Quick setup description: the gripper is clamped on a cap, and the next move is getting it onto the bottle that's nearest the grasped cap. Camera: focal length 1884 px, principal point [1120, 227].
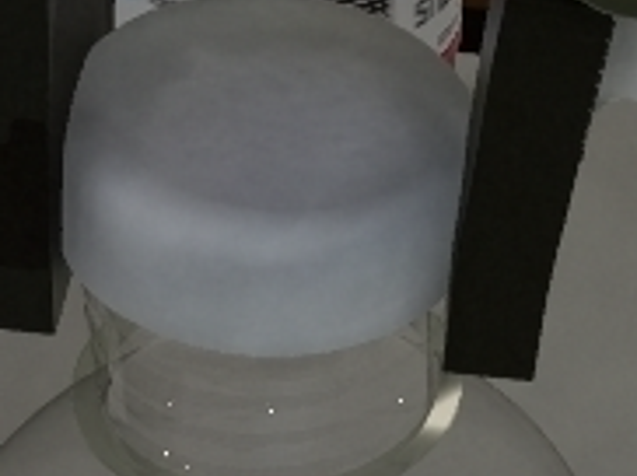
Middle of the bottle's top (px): [272, 277]
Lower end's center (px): [273, 220]
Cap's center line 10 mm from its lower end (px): [280, 119]
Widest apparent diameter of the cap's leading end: 418 px
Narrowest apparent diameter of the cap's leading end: 264 px
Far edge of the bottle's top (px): [270, 183]
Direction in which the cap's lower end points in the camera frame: [-0.33, 0.72, 0.61]
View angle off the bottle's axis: 48 degrees
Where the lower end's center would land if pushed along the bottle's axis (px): [274, 258]
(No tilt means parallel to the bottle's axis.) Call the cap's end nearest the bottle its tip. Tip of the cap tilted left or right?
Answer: Left
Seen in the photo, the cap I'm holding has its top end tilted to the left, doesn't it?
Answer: No
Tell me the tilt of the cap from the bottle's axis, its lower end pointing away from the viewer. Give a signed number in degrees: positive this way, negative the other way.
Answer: 4
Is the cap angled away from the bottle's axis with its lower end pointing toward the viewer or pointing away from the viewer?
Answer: Away
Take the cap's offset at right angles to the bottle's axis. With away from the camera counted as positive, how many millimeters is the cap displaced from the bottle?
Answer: 2.2 mm
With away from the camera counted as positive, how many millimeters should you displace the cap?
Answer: -2.2 mm
